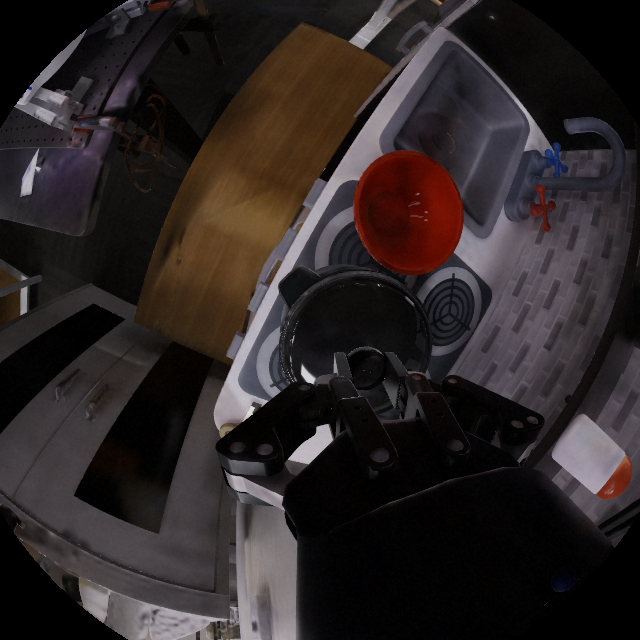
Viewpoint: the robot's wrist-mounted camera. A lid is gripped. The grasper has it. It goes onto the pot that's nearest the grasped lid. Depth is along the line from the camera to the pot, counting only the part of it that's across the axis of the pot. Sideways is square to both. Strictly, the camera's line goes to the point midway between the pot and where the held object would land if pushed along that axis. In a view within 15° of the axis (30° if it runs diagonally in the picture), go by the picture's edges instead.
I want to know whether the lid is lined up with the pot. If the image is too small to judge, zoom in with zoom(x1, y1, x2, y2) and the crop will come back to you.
zoom(210, 180, 460, 430)
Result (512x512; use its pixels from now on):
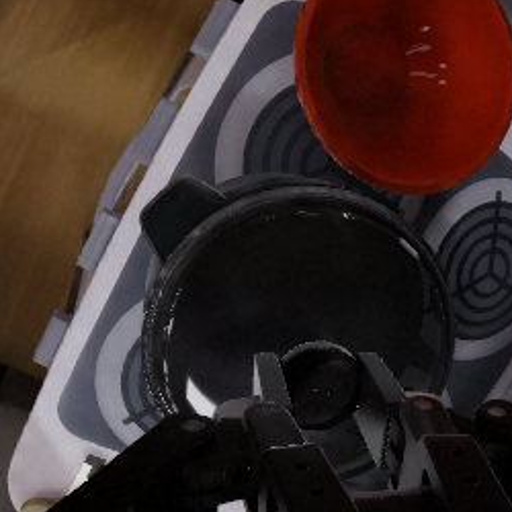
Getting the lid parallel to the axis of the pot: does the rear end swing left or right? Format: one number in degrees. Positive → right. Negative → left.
5.8
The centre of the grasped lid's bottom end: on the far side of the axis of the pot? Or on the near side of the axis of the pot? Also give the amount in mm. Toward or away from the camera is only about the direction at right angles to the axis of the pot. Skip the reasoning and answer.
near side, 1.3 mm
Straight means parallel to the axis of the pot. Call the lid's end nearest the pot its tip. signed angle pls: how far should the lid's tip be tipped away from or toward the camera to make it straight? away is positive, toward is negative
-10.1°
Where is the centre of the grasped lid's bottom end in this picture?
(303, 349)
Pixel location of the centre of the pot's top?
(291, 330)
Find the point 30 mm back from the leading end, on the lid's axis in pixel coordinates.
(316, 383)
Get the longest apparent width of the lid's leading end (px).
314 px
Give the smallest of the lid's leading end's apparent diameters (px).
289 px
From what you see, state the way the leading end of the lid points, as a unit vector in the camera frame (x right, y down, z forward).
[0.00, -0.26, 0.97]
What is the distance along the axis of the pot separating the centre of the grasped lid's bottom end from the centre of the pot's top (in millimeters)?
18.9 mm
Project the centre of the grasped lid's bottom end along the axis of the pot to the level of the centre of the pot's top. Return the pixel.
(289, 328)
